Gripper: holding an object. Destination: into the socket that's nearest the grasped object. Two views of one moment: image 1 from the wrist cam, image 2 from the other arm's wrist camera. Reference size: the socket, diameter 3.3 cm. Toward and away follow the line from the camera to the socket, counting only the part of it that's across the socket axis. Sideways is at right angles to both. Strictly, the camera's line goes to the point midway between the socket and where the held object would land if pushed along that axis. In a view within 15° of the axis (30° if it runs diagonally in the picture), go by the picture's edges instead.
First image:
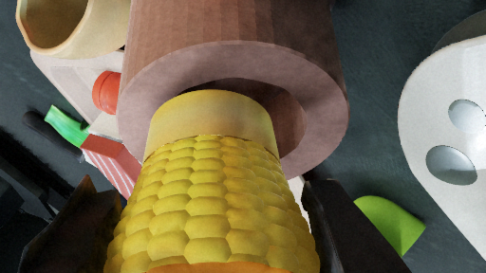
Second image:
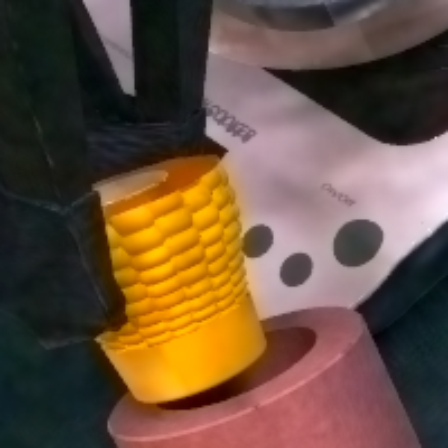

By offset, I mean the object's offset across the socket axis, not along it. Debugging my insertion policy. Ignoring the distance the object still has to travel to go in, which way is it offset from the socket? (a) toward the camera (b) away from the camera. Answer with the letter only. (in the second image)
a

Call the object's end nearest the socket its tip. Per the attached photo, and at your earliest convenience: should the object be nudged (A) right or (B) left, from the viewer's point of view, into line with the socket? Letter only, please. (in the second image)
A
